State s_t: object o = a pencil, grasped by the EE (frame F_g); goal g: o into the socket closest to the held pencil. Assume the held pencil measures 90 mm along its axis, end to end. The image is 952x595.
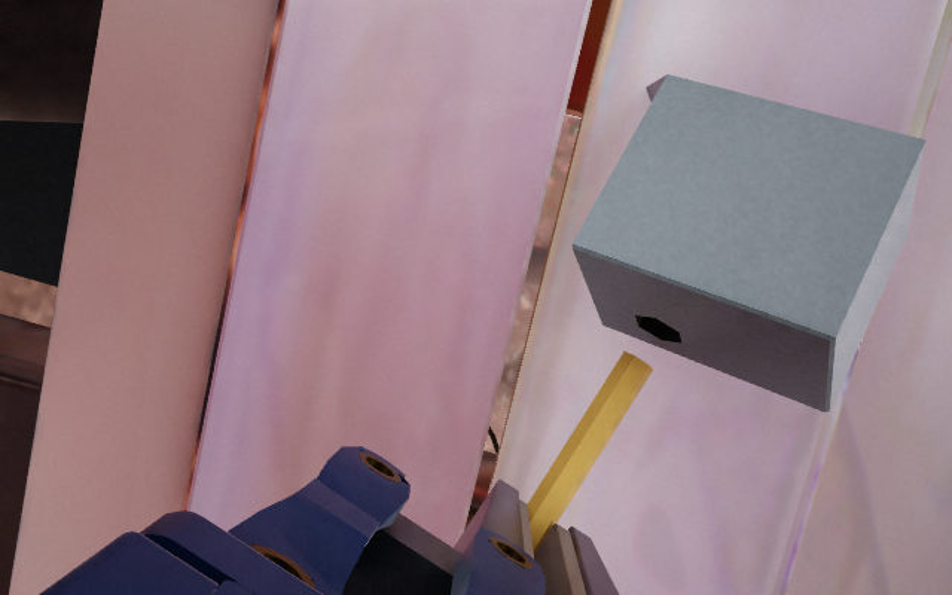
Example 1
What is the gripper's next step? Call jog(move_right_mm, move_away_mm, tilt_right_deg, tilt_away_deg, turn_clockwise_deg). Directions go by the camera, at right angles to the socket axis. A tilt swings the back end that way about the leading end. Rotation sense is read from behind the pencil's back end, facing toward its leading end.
jog(0.5, -2.7, 5, -11, 0)
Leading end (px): (638, 360)
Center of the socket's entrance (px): (658, 329)
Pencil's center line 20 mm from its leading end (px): (580, 452)
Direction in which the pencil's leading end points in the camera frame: [0.54, -0.84, 0.08]
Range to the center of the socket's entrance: 18.1 cm
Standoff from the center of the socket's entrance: 6.1 mm
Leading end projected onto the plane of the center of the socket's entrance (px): (653, 332)
